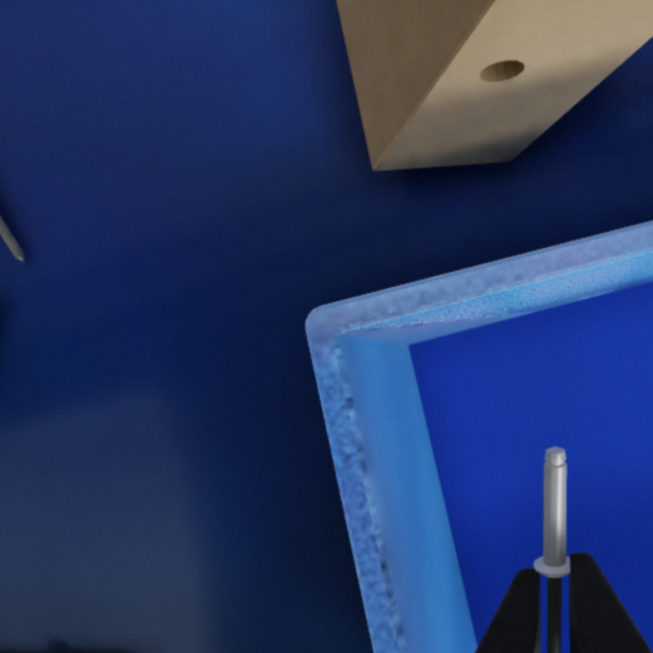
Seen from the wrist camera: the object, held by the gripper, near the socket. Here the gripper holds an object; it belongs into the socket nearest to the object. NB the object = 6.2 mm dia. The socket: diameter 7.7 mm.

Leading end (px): [555, 446]
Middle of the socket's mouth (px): [502, 71]
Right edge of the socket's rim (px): [524, 66]
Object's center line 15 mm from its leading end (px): [554, 548]
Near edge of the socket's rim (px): [500, 61]
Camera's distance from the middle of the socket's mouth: 12.4 cm
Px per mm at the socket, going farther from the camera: 2.5

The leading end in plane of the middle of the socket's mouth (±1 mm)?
No
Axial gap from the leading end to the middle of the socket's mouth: 60 mm
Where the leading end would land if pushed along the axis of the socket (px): [463, 59]
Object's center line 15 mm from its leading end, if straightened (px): [580, 552]
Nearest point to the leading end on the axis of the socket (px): [590, 432]

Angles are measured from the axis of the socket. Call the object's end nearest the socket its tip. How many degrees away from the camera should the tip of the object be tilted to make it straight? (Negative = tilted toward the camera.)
12°

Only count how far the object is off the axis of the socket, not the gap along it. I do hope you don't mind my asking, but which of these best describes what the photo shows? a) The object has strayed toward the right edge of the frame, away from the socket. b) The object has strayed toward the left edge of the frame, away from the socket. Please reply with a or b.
b

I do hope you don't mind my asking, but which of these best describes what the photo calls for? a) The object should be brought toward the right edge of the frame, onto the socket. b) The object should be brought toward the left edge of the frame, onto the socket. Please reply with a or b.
a

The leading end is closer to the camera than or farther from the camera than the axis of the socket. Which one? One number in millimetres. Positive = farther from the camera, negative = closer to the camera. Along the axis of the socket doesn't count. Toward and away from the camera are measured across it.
-8

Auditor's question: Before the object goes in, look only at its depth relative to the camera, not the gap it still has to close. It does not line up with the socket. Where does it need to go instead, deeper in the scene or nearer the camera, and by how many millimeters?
Deeper in the scene, 8 mm
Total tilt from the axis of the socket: 18°
